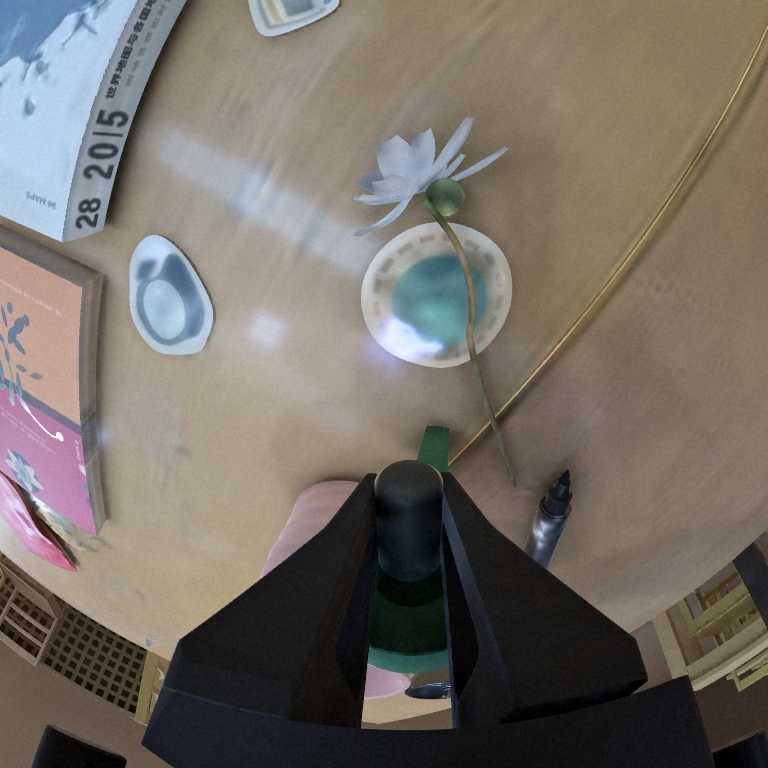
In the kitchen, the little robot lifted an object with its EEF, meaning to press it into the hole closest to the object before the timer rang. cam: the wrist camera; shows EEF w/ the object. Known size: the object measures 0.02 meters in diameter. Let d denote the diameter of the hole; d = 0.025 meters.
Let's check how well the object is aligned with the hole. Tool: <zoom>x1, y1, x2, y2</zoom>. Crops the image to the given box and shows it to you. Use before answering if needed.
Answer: <zoom>300, 440, 530, 670</zoom>
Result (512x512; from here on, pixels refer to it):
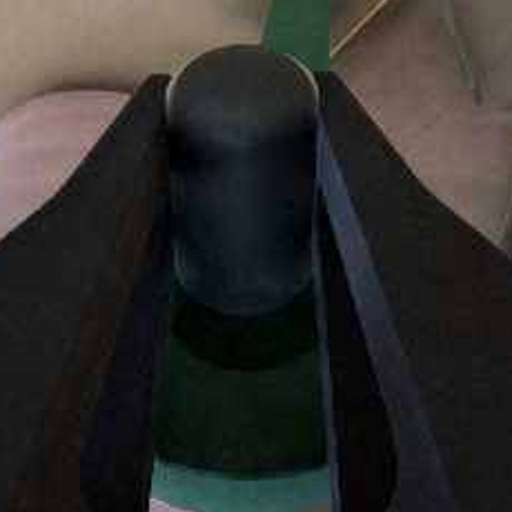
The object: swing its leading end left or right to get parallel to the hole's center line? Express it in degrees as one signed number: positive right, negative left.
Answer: -1
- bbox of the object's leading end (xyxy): [174, 208, 313, 317]
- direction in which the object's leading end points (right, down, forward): [0.05, 0.88, 0.46]
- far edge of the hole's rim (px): (250, 229)
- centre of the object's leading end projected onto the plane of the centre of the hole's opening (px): (243, 276)
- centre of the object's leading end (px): (244, 260)
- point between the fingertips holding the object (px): (241, 107)
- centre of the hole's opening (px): (248, 296)
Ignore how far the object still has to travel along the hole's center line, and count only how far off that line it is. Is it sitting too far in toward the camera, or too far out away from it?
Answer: Too far out away from it
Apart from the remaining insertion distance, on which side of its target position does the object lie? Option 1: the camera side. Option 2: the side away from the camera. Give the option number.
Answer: 2
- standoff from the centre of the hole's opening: 4 mm
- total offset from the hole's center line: 4 mm
